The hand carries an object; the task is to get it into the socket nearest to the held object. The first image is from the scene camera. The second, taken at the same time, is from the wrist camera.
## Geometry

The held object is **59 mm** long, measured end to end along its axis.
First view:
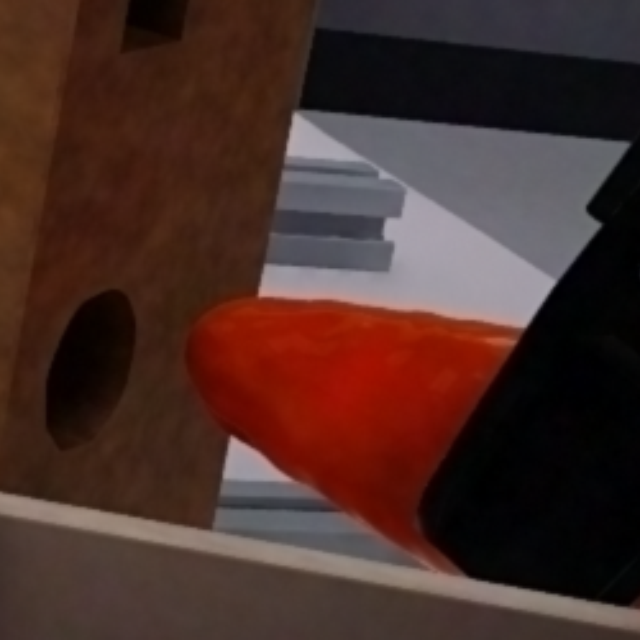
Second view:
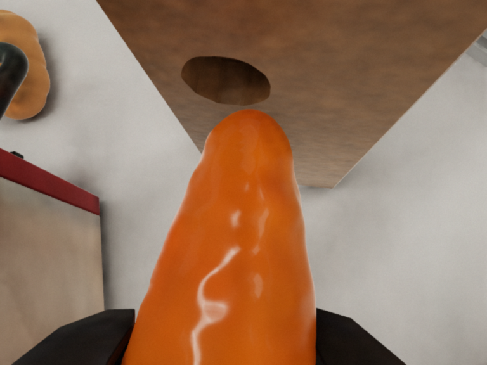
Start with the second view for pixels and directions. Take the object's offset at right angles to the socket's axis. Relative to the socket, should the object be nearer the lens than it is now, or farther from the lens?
Farther
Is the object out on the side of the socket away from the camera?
No
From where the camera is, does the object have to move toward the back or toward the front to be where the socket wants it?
back
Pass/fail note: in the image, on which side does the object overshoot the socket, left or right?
Right
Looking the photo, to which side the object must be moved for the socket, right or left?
Left
